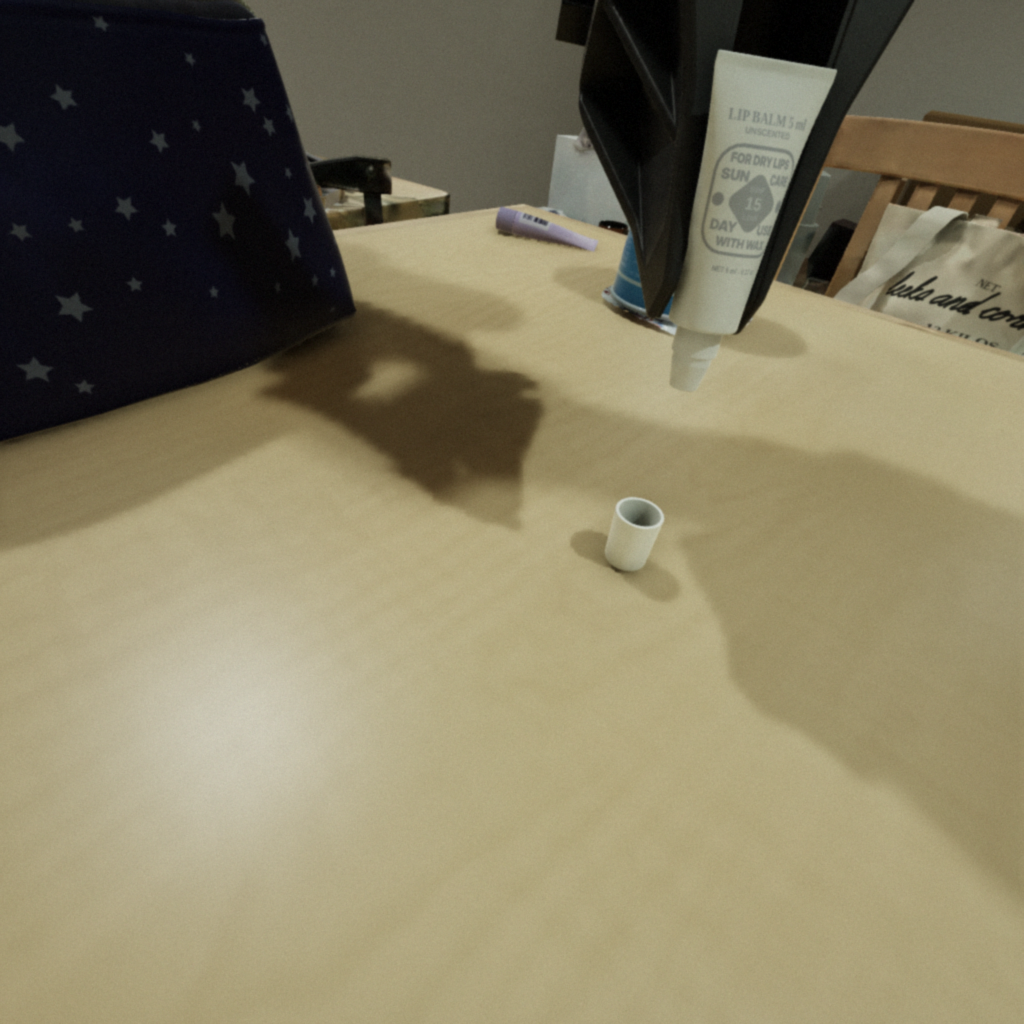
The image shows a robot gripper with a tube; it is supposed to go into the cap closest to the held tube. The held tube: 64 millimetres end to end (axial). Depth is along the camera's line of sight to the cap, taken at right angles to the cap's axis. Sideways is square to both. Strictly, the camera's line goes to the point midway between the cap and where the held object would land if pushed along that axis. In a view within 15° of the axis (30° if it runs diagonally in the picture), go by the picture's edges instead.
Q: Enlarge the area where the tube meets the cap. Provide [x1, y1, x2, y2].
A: [430, 150, 890, 610]
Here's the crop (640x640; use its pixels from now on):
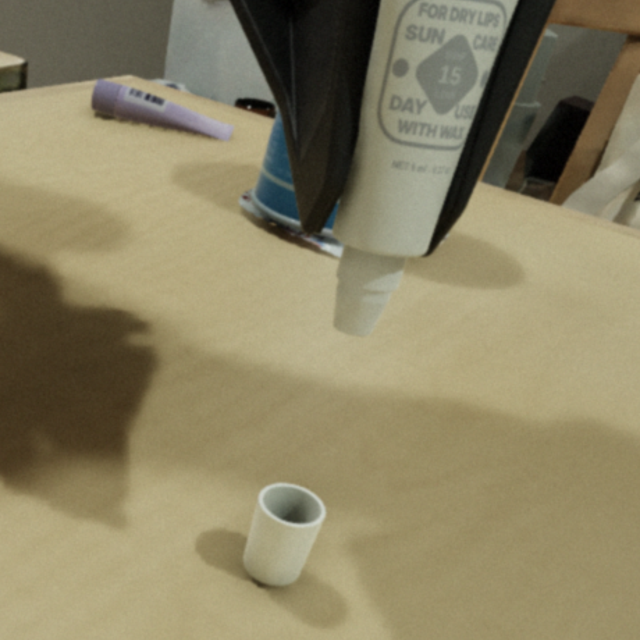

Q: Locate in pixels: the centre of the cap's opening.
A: (292, 504)

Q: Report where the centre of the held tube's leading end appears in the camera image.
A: (351, 331)

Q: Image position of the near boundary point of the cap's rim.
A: (286, 521)

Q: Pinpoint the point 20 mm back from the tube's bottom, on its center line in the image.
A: (385, 215)

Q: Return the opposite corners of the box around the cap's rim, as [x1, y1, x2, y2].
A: [263, 486, 321, 523]

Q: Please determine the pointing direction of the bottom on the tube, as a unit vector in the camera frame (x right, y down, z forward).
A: [-0.12, 0.82, 0.55]

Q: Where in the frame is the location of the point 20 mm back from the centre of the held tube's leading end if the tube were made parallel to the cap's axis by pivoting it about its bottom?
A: (388, 219)

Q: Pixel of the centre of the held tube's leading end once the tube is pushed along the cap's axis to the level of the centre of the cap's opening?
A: (287, 523)

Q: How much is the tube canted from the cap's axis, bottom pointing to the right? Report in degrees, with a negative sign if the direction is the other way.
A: 2

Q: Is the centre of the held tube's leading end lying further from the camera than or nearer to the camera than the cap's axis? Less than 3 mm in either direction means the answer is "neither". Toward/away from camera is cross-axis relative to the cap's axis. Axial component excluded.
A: nearer

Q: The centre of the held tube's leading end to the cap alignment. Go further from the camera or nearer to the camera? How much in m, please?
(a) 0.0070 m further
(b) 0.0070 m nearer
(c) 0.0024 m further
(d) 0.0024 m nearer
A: a

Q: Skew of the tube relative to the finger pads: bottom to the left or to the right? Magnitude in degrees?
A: right, 3 degrees

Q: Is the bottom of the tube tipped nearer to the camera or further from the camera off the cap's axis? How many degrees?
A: nearer, 5 degrees
